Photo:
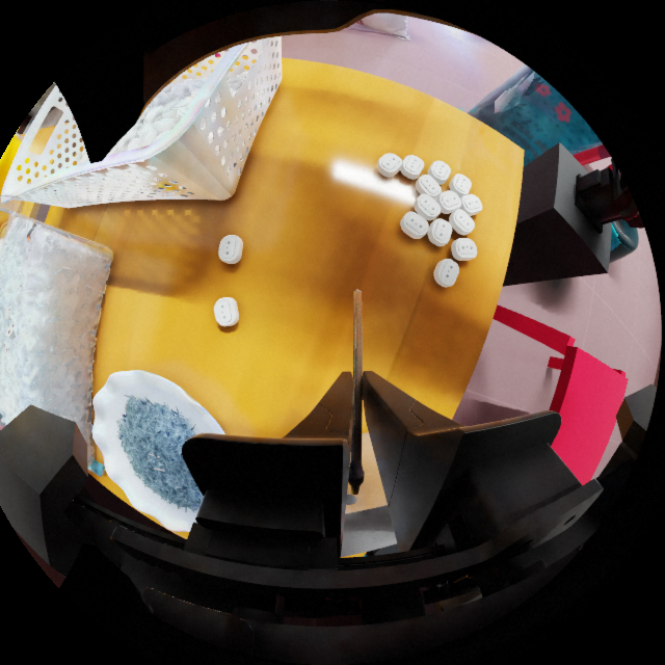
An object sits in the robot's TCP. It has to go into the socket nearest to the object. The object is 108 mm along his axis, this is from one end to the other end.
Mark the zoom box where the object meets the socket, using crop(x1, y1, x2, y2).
crop(310, 420, 420, 530)
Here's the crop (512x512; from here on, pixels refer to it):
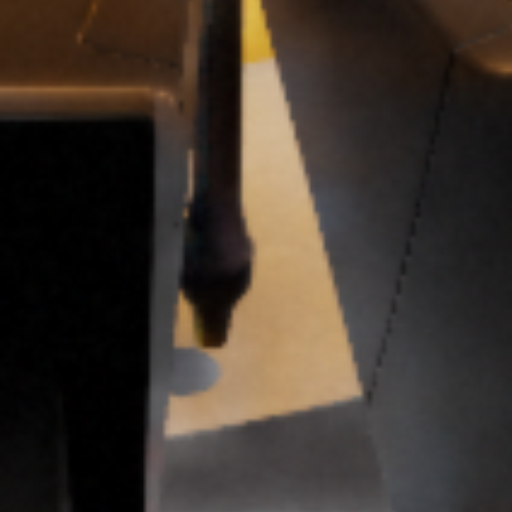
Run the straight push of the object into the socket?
Not yet. Swing the object's tail end 8° to the far side, pivoting on its leading end. Shift the object 3 mm left and 3 mm to the near side. Then push it straight in.
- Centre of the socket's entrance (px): x=180, y=371
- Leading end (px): x=211, y=338
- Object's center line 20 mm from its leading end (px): x=215, y=219
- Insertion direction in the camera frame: [0.00, 1.00, 0.07]
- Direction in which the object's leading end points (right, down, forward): [0.02, 0.98, 0.21]
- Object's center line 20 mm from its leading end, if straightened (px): x=218, y=205
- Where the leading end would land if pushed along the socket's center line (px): x=210, y=355
